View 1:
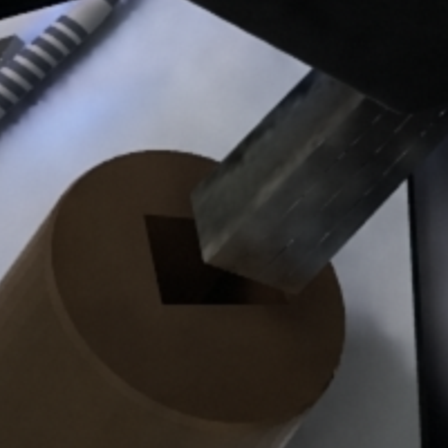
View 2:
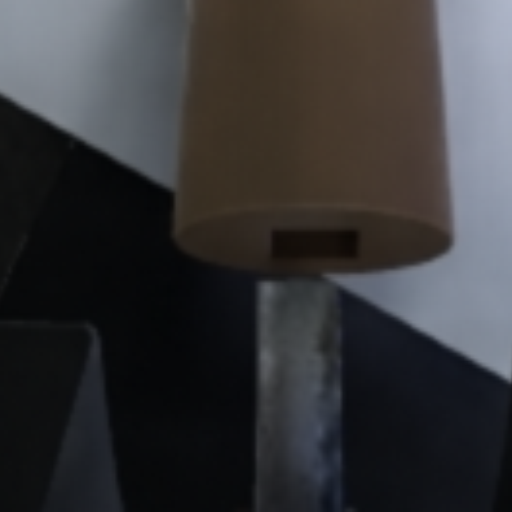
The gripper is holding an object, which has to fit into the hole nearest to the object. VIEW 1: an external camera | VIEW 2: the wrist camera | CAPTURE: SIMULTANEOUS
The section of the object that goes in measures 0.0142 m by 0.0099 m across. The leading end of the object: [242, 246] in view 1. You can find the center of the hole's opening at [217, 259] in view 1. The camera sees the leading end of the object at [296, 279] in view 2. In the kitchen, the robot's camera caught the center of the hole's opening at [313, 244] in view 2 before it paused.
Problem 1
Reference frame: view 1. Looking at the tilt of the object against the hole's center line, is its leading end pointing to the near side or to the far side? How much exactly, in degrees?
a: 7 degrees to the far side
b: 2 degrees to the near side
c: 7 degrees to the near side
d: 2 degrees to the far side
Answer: c
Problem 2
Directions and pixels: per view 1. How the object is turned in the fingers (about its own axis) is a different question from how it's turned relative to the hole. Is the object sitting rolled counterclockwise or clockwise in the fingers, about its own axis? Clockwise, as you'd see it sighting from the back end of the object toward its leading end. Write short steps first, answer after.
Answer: Across its leading end, its midline runs from [193, 228] to [284, 261]
Square in the fingers, that would run from [194, 231] to [283, 259]
So it's rolled about 2° clockwise
Final answer: clockwise
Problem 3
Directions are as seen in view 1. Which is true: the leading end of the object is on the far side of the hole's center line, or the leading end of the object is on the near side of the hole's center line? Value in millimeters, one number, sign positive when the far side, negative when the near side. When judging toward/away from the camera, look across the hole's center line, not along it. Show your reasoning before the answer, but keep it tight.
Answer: View 1: leading end at [242, 246], hole at [217, 259]
View 2: leading end at [296, 279], hole at [313, 244]
Let g be the gap along the axis, d the offset away from view 1's camera, and s the offset to the right in view 1
s ≈ 1.4 mm
In view 1 it looks 2.4 mm out along the axis: 0.8 g + 0.59 d - 0.01 s = 2.4
In view 2 it looks -2.2 mm across the axis (right is positive): 0.74 d - 0.67 s = -2.2
Solving: g = 4.3 mm, d = -1.7 mm
Final answer: -1.7
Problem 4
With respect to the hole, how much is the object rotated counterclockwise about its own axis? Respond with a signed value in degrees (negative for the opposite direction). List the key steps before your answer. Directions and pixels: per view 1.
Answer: Across its leading end, its midline runs from [193, 228] to [284, 261]
Matched to the hole, that would run from [194, 232] to [283, 258]
So it's rolled about 4° clockwise
Final answer: -4
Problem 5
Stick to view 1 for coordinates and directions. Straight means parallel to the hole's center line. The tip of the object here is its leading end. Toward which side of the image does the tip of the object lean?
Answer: Left
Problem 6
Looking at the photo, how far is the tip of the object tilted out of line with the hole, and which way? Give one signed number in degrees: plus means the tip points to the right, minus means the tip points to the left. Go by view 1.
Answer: -8°
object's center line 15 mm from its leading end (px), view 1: [335, 149]
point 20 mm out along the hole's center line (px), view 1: [315, 124]
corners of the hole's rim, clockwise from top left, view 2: [264, 228], [359, 229], [358, 259], [271, 258]
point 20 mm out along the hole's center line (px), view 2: [314, 420]
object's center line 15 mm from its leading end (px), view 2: [296, 413]
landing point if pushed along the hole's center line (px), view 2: [296, 244]
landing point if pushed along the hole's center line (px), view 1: [220, 275]
